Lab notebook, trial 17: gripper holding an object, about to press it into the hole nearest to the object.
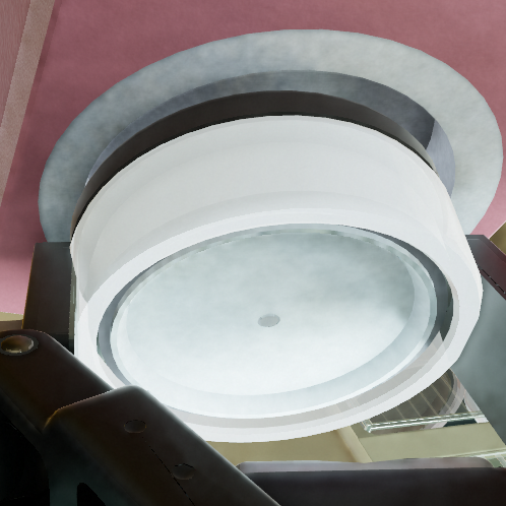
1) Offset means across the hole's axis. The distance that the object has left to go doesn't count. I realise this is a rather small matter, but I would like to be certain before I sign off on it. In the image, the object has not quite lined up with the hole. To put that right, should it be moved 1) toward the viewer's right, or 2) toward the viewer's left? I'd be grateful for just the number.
1
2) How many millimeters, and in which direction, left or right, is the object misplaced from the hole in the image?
3 mm, left
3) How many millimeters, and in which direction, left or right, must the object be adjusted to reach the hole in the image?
3 mm, right
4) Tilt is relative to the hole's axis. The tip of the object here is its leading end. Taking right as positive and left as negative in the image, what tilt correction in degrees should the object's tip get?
2°
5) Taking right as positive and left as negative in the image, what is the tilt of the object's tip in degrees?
-2°
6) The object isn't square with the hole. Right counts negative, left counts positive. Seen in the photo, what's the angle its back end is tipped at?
-2°
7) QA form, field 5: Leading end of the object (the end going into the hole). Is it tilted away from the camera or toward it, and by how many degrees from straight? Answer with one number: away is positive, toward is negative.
4°
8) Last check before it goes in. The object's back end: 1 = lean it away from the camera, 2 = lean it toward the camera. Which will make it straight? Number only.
1
